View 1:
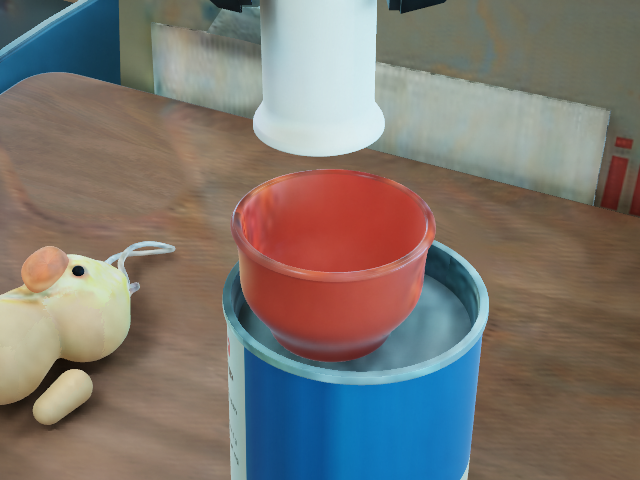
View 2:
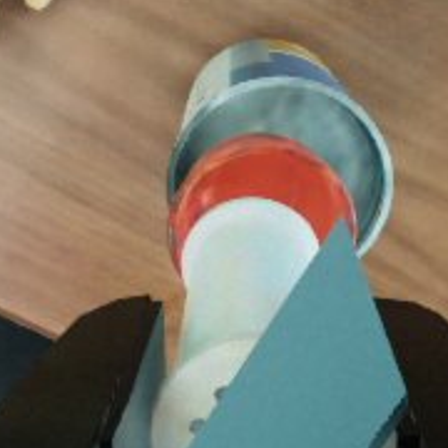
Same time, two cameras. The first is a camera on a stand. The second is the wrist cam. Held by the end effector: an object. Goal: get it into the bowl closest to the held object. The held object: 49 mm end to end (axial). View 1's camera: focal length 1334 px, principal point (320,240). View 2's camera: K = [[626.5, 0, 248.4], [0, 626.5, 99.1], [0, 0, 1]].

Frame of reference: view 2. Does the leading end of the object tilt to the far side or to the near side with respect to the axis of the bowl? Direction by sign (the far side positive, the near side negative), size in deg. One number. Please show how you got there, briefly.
Leading end at (251,262)
20 mm back along its center line: (253,315)
If it were straight, that would be at (255,317)
The difference has a component of 1.4 px to the near side
At about 4.93 px/mm, that's 1.4 / 4.93 = 0.3 mm
Its tail end leans asin(0.3 / 20) = 1° that way, so its leading end points to the far side
Answer: 1
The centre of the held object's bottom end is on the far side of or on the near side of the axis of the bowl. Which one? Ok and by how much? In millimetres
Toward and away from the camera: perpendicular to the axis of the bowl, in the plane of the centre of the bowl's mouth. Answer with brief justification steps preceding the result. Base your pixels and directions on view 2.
View 2: leading end at (251,262), bowl at (262,235)
View 1: leading end at (318,125), bowl at (333,218)
Let g be the gap along the axis, d the offset away from view 2's camera, and s the offset to the right in view 2
s ≈ -3.0 mm
In view 2 it looks 5.2 mm out along the axis: 0.44 g + 0.9 d + 0.02 s = 5.2
In view 1 it looks 20.6 mm out along the axis: 0.85 g - 0.52 d + 0.08 s = 20.6
Solving: g = 21.6 mm, d = -4.7 mm
Answer: near side, 4.7 mm
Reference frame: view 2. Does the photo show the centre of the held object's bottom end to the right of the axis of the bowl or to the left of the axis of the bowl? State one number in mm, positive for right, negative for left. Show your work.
Leading end at (251,262), bowl at (262,235)
Gap along the axis ≈ 21.6 mm
Pushed straight in, it lands at (248,218)
Its miss has a component of 12.2 px left
Scale that way ≈ 4.08 px/mm
Offset = 12.2 / 4.08 = 3.0 mm
Answer: -3.0
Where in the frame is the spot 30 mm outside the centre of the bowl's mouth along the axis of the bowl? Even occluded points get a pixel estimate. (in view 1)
(336,101)
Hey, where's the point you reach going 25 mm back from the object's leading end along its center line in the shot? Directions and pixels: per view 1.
(318,21)
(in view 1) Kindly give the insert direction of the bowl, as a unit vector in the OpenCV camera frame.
[-0.02, 0.84, 0.54]
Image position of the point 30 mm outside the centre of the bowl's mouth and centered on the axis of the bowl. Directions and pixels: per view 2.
(269,303)
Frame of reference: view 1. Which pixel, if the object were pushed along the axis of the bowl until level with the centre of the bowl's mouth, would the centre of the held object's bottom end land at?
(317,208)
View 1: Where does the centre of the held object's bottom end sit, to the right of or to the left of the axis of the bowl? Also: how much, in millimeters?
left, 3.7 mm
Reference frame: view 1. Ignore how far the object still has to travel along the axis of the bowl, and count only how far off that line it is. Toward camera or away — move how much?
4.4 mm toward the camera.
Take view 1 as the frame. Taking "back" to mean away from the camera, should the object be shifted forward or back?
forward
